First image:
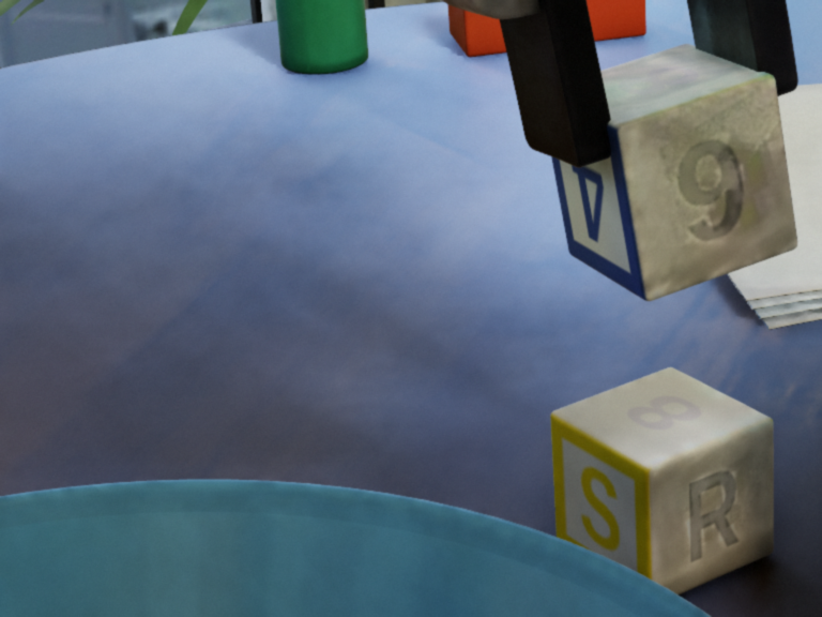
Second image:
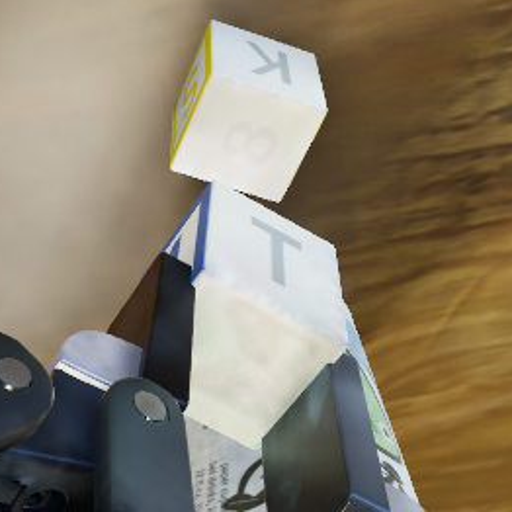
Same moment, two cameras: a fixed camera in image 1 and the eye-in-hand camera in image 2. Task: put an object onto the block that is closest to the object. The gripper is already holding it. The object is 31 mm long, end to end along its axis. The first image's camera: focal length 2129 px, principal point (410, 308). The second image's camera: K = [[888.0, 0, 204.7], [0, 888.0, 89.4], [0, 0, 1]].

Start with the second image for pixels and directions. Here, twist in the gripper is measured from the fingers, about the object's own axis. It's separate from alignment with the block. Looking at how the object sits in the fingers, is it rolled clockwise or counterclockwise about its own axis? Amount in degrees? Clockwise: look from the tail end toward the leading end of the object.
0.4° counterclockwise
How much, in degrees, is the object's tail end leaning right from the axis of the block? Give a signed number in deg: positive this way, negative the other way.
-2.6
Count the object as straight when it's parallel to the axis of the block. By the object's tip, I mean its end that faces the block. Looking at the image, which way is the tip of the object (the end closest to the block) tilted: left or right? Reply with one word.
right
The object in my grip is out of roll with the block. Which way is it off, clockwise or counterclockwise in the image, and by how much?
Clockwise, by 10.5°.
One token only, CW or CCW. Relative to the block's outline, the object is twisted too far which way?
CW
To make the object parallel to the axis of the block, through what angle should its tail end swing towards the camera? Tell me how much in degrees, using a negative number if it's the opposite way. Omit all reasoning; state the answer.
-6.9
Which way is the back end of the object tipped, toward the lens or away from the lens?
Toward the lens
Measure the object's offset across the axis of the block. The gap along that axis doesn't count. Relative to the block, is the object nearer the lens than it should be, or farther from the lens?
Farther
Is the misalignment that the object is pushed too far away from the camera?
Yes
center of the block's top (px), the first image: (660, 413)
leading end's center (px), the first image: (681, 253)
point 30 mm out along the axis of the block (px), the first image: (656, 262)
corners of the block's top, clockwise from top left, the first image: (546, 410), (671, 363), (776, 417), (648, 469)
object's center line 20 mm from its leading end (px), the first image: (664, 144)
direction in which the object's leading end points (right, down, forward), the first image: [0.19, 0.90, 0.38]
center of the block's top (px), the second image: (247, 141)
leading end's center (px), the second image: (236, 262)
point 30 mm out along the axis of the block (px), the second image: (254, 220)
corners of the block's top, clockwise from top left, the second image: (211, 71), (330, 110), (280, 205), (167, 171)
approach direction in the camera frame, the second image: [-0.01, -0.50, 0.87]
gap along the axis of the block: 34.7 mm
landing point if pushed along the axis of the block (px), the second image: (230, 166)
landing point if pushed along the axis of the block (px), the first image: (685, 431)
